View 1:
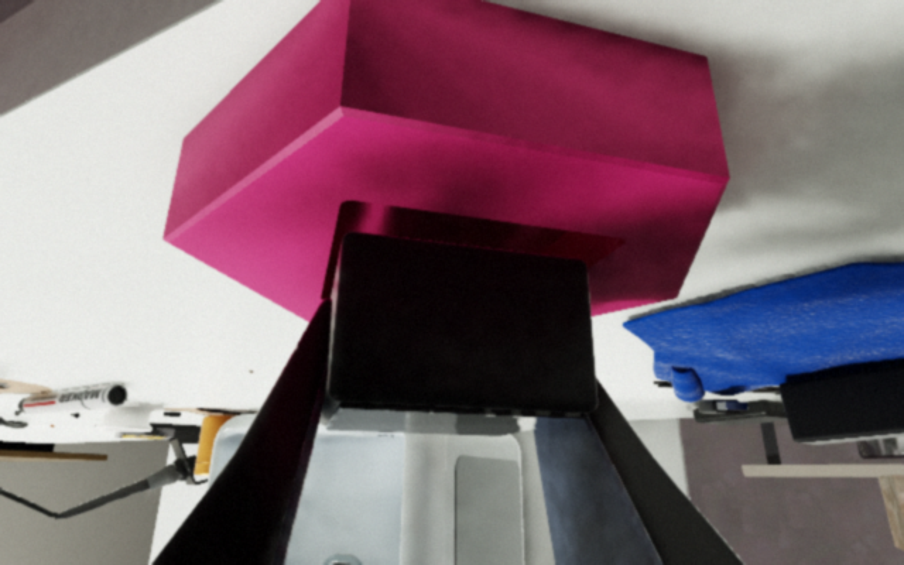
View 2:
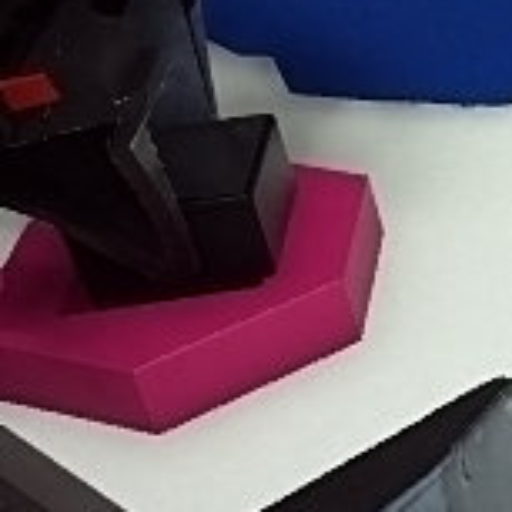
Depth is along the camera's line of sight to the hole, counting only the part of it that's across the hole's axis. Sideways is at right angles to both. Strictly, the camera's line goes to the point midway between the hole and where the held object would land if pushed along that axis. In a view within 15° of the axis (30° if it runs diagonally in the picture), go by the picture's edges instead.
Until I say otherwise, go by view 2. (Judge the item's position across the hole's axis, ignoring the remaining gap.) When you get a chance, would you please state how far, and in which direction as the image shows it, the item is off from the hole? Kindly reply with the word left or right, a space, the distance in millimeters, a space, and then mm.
right 5.3 mm
